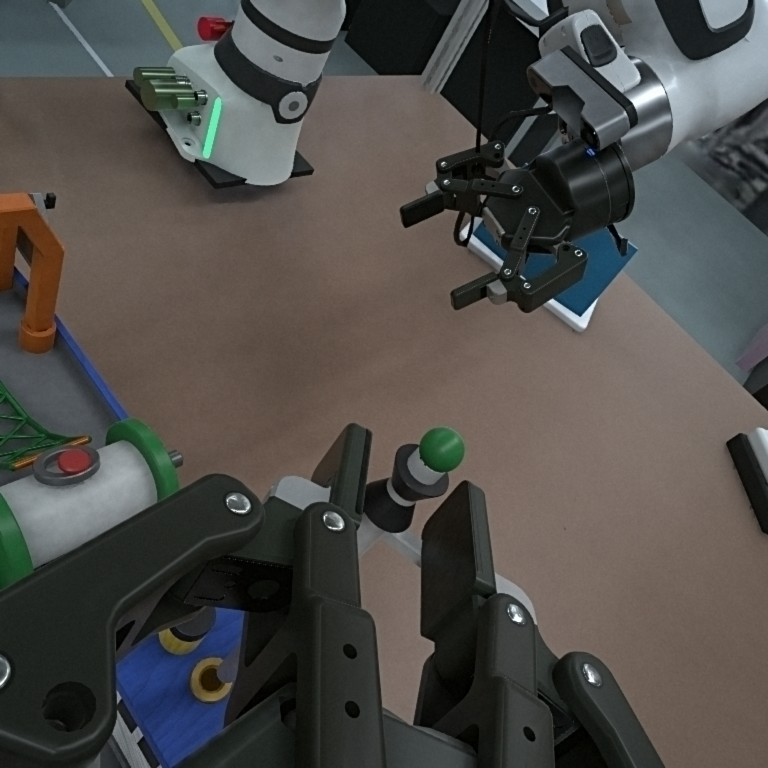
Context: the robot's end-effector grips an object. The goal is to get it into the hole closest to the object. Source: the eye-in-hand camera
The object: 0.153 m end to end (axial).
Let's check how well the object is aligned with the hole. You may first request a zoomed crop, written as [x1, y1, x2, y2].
[180, 650, 280, 750]
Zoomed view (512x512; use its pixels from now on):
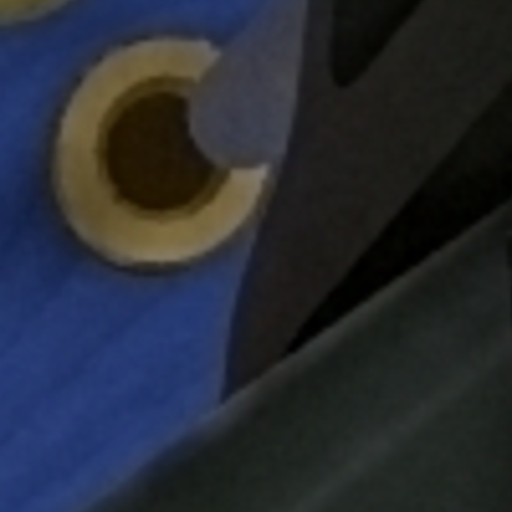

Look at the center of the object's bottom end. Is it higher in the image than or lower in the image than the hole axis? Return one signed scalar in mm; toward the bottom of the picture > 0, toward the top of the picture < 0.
1

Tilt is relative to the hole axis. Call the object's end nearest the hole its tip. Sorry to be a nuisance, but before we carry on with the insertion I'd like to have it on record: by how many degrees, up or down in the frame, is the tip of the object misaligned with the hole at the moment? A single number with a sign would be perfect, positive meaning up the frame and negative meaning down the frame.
-4°

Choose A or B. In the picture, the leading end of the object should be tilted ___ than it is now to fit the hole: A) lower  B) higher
B
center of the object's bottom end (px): (232, 122)
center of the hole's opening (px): (165, 148)
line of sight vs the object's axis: 27°
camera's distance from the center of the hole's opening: 28.6 cm
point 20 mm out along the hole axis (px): (241, 67)
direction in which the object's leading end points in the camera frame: [-0.50, 0.63, 0.60]
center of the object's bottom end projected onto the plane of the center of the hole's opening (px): (185, 170)
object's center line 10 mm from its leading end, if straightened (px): (272, 81)
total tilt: 5°
